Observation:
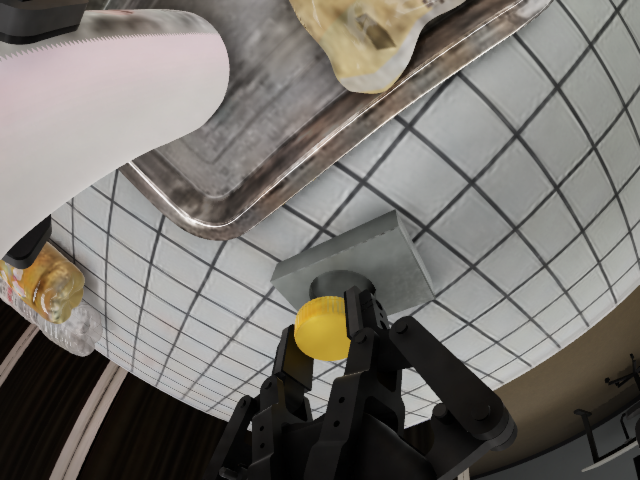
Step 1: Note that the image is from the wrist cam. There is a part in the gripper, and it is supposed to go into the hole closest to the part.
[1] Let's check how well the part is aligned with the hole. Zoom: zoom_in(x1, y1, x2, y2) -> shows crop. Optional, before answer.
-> zoom_in(270, 220, 420, 370)
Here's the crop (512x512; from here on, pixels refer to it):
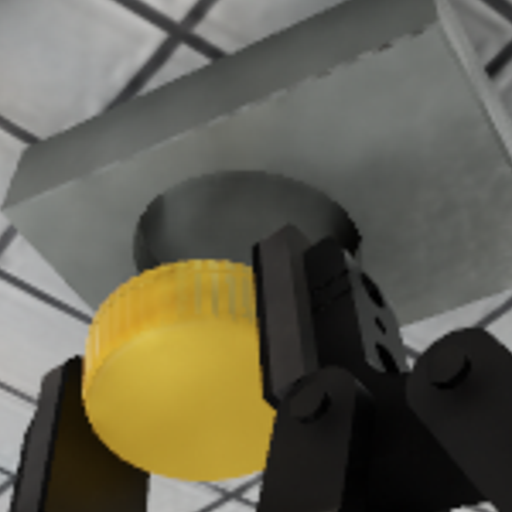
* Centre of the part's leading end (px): [204, 351]
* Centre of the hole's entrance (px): [247, 258]
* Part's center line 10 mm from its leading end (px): [204, 392]
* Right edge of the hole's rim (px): [362, 270]
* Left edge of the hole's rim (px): [132, 245]
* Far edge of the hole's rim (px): [237, 332]
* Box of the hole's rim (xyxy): [132, 170, 362, 333]
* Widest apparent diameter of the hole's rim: 231 px
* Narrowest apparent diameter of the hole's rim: 163 px
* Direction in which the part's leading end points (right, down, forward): [0.02, -0.44, 0.90]
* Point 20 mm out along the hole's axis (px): [238, 343]
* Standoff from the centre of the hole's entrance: 19 mm
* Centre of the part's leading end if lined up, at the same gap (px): [239, 339]
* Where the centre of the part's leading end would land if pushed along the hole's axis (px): [215, 271]
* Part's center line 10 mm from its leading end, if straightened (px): [197, 398]

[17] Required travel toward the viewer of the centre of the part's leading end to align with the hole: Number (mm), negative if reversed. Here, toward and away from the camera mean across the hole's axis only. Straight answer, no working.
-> 4

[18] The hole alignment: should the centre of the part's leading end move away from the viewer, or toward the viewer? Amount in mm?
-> Toward, 4 mm

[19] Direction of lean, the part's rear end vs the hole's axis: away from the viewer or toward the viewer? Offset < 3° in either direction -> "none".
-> Toward

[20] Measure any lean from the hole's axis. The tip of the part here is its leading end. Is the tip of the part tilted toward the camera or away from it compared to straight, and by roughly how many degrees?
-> Away from the camera, 9°

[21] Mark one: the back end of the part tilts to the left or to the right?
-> right

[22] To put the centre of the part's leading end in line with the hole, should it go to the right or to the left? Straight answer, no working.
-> Right

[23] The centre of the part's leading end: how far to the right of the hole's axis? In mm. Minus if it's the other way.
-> -6
